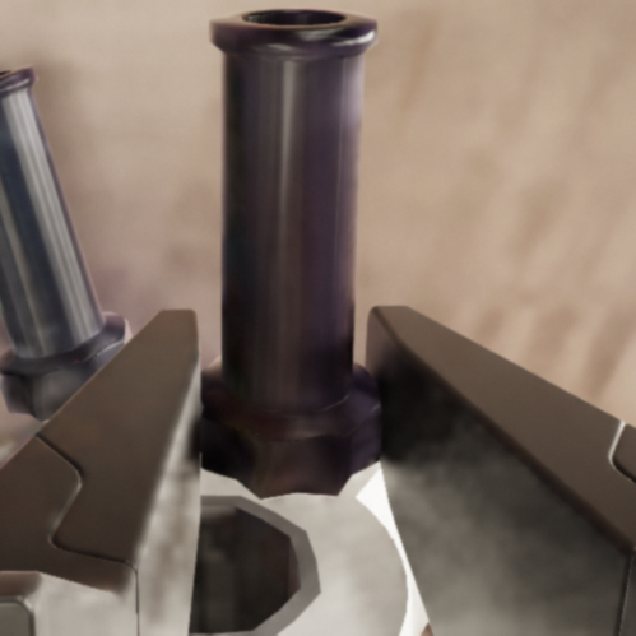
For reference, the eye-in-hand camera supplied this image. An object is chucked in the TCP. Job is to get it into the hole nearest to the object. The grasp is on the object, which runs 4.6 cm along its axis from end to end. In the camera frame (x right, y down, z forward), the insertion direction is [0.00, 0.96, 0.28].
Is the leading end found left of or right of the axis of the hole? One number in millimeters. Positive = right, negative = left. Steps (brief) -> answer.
Leading end at (285, 448), hole at (206, 564)
Gap along the axis ≈ 14.5 mm
Pushed straight in, it lands at (281, 563)
Its miss has a component of 75.6 px right
Scale that way ≈ 9.07 px/mm
Offset = 75.6 / 9.07 = 8.3 mm
=> 8.3
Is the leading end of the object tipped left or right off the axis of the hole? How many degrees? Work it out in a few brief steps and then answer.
Leading end at (285, 448)
30 mm back along its center line: (290, 180)
If it were straight, that would be at (294, 180)
The difference has a component of 4.5 px left
At about 10.27 px/mm, that's 4.5 / 10.27 = 0.4 mm
Its back end leans asin(0.4 / 30) = 1° that way, so its leading end points right
=> right, 1°
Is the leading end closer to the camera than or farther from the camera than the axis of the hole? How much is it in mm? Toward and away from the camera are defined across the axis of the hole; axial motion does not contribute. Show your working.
Leading end at (285, 448), hole at (206, 564)
Gap along the axis ≈ 14.5 mm
Pushed straight in, it lands at (281, 563)
Its miss has a component of 4.3 px farther from the camera
Scale that way ≈ 6.25 px/mm
Offset = 4.3 / 6.25 = 0.7 mm
=> farther, 0.7 mm
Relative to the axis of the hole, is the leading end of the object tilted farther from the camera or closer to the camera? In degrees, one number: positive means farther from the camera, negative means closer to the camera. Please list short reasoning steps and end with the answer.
If it were straight, the object would be seen about 57° from end-on
It's seen about 56° from end-on
Its back end leans 57 - 56 = 1° closer to the camera, so its leading end points farther from the camera
=> 1
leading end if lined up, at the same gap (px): (207, 449)
